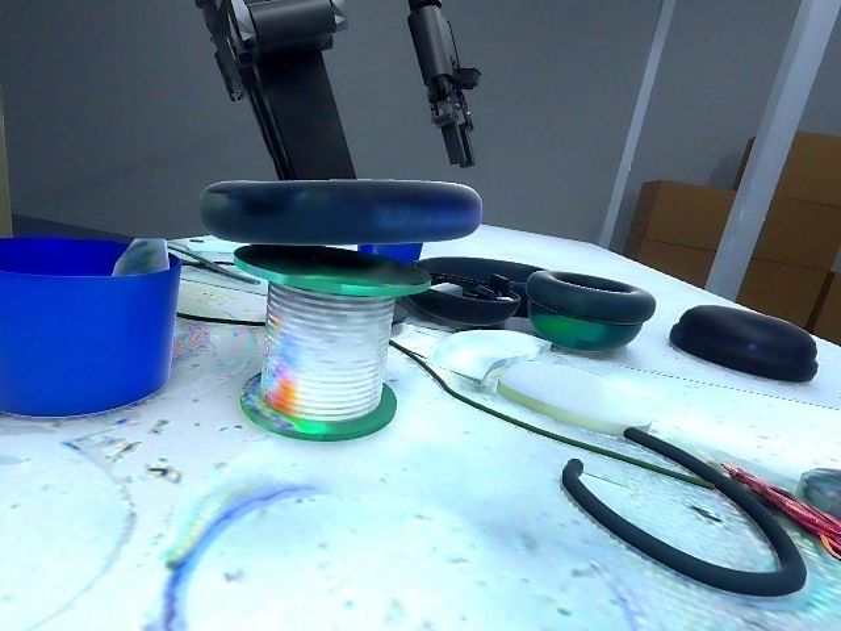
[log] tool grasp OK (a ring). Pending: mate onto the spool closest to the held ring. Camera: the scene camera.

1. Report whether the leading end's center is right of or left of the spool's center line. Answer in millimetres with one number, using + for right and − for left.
+3
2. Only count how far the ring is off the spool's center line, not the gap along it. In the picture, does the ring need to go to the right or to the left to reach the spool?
It needs to go to the left.
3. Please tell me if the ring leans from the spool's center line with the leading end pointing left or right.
Right
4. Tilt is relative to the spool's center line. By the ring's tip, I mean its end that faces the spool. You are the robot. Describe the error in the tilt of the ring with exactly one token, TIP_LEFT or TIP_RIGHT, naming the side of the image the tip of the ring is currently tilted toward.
TIP_RIGHT
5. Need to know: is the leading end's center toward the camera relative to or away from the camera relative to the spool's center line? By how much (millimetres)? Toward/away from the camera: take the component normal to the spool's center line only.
Hard to tell from this view: somewhere between 7 mm toward and 6 mm away. A closer look or another angle would help.
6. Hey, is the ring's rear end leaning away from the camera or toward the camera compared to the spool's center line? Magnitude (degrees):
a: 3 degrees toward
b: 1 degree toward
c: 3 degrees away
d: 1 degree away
c
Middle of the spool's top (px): (337, 262)
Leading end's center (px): (347, 238)
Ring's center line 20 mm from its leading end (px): (345, 183)
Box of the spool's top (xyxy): [233, 243, 430, 287]
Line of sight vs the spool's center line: 80 degrees
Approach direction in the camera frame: [-0.16, 0.95, 0.26]
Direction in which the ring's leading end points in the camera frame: [0.00, 0.97, 0.23]
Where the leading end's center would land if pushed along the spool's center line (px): (344, 263)
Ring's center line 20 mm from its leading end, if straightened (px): (354, 184)
